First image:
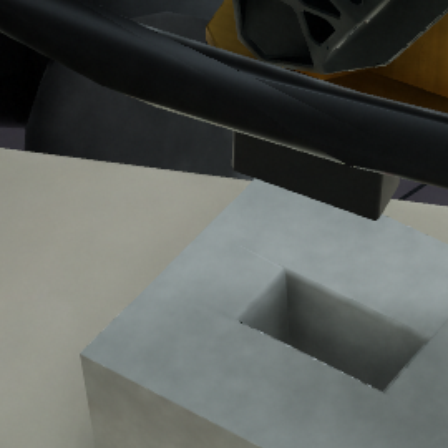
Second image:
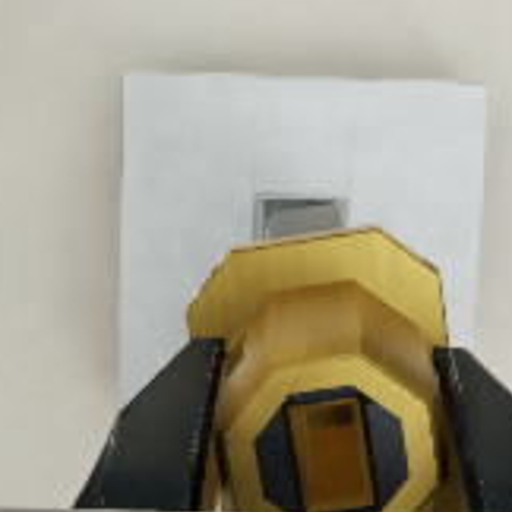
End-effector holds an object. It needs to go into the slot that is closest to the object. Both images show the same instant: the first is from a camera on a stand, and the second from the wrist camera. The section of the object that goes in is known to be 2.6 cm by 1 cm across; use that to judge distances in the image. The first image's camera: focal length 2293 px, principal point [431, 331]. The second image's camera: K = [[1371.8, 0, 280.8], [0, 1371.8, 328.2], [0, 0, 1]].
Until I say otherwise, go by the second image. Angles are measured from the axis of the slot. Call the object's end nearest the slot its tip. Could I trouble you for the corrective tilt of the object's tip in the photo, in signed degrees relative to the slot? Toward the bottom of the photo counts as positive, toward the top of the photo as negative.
+5°
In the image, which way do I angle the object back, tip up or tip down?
Tip down
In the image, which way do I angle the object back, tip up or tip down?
Tip down
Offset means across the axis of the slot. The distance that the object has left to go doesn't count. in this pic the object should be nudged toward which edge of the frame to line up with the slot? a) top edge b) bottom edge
b
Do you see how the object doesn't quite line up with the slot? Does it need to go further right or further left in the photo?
It needs to go further left.
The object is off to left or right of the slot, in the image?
Right
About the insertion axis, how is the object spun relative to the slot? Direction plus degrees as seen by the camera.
CCW 11°
